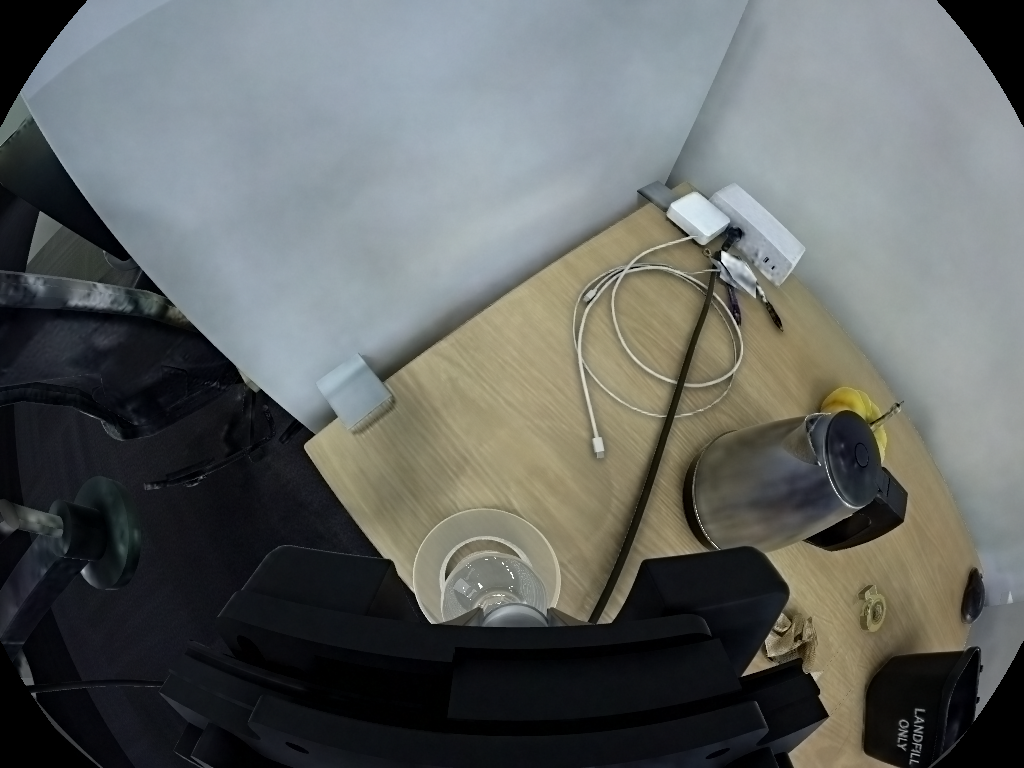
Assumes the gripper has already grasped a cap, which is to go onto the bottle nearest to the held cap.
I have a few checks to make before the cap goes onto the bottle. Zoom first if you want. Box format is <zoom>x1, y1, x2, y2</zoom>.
<zoom>460, 580, 590, 710</zoom>
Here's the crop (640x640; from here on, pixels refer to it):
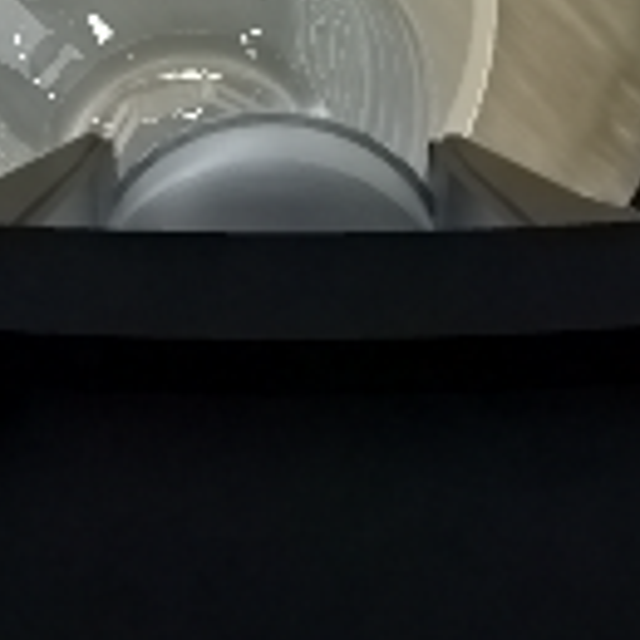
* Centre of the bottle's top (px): [201, 195]
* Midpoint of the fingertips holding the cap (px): [257, 177]
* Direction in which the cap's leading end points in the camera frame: [0.01, 0.31, 0.95]
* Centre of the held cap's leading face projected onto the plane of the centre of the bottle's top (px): [233, 197]
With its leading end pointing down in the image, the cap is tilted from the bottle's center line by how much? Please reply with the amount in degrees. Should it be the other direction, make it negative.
-5
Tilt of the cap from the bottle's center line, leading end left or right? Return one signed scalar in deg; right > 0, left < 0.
+6
